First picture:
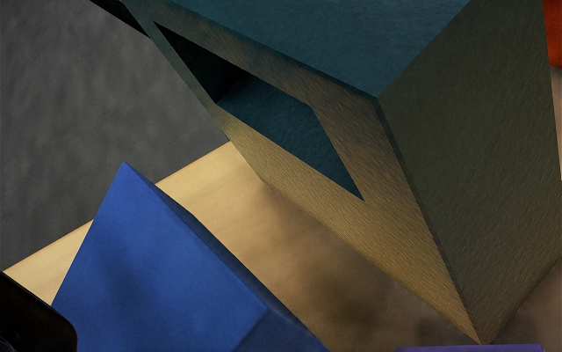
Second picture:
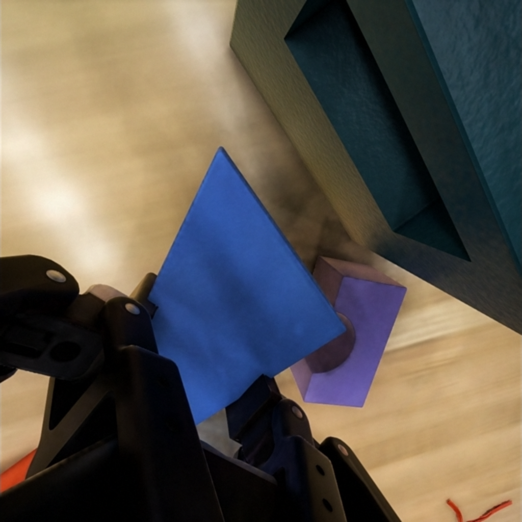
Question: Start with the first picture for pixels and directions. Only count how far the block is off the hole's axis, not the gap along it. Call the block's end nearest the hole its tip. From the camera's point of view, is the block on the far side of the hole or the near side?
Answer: The far side

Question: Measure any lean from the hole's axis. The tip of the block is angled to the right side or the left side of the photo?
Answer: It is angled to the left side.

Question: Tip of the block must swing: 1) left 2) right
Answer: 2

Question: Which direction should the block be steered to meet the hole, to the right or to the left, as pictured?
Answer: It should be steered to the left.

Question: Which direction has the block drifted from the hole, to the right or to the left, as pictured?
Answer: It has drifted to the right.

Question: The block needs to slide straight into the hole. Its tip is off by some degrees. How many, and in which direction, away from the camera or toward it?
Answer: 3.6 degrees, toward the camera.

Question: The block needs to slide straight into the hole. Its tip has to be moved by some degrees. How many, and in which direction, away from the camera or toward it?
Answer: 3.6 degrees, away from the camera.
